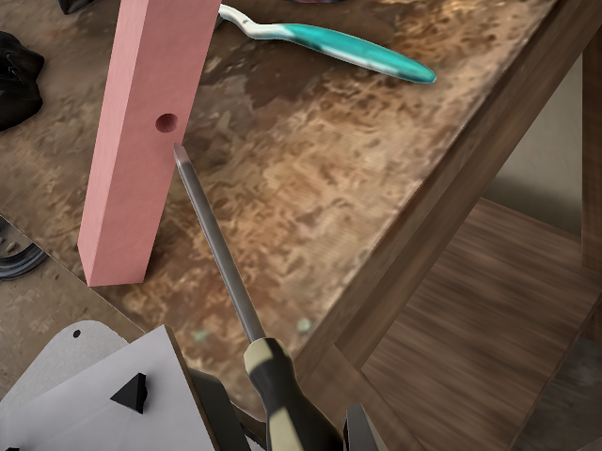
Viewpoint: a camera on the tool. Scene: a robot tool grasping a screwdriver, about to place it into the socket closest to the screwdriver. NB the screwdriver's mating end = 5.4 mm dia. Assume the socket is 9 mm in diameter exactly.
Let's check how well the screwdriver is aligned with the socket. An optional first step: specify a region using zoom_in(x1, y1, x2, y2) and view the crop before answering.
zoom_in(120, 80, 230, 190)
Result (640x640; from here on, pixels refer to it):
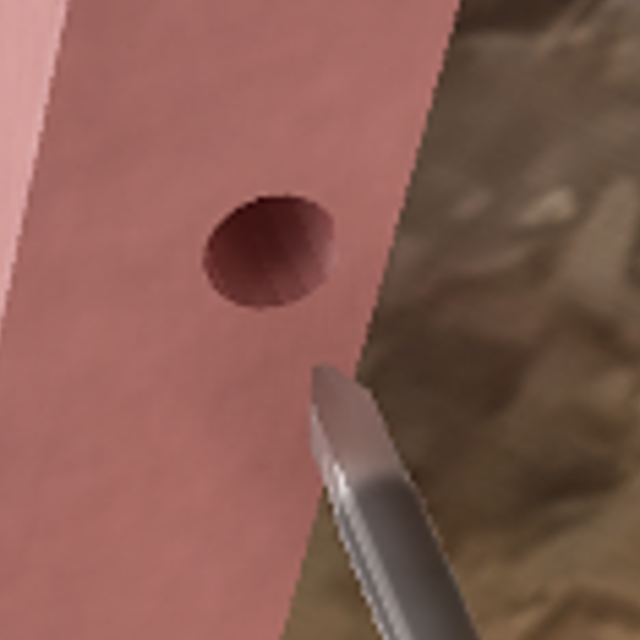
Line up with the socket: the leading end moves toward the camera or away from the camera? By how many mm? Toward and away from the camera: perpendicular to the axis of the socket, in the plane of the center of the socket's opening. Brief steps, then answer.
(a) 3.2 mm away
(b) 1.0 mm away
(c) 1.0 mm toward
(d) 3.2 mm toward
Leading end at (319, 369), socket at (272, 252)
Gap along the axis ≈ 8.5 mm
Pushed straight in, it lands at (283, 290)
Its miss has a component of 39.2 px away from the camera
Scale that way ≈ 12.27 px/mm
Offset = 39.2 / 12.27 = 3.2 mm
So: d
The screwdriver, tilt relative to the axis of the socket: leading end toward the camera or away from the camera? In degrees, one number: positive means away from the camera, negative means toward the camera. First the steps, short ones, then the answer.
Leading end at (319, 369)
20 mm back along its center line: (406, 577)
If it were straight, that would be at (409, 570)
The difference has a component of 5.5 px away from the camera
At about 12.01 px/mm, that's 5.5 / 12.01 = 0.5 mm
Its rear end leans asin(0.5 / 20) = 1° that way, so its leading end points toward the camera
So: -1
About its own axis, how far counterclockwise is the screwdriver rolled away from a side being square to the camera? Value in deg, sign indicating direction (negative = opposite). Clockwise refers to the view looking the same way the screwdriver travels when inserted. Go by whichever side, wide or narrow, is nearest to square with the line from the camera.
-17
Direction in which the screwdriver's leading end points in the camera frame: [-0.38, -0.71, 0.60]
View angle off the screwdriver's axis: 42°
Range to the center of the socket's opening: 24.7 cm
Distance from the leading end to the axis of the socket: 3.2 mm
